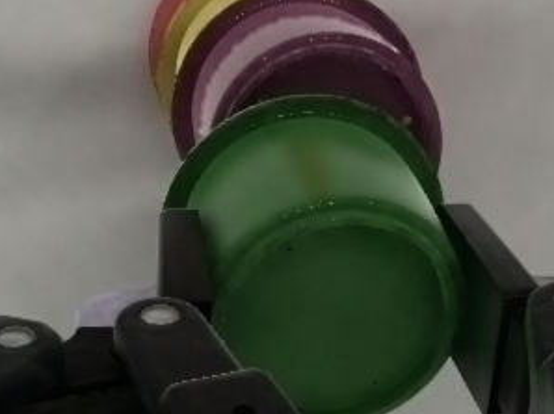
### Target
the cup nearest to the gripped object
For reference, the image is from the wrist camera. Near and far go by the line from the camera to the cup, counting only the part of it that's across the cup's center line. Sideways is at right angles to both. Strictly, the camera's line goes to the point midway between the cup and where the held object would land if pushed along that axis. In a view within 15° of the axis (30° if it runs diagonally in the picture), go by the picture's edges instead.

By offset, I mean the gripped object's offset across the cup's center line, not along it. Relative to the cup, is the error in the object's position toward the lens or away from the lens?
Away from the lens

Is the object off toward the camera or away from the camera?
away from the camera

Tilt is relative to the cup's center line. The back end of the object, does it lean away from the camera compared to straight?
Yes

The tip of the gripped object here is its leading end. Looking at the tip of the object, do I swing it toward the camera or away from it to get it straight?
Away
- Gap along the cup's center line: 5.7 mm
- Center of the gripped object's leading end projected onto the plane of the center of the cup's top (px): x=298, y=219
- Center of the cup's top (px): x=329, y=155
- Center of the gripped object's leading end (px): x=303, y=229
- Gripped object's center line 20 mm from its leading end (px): x=320, y=279
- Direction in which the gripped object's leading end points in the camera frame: [0.00, -0.29, 0.96]
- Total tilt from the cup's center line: 5°
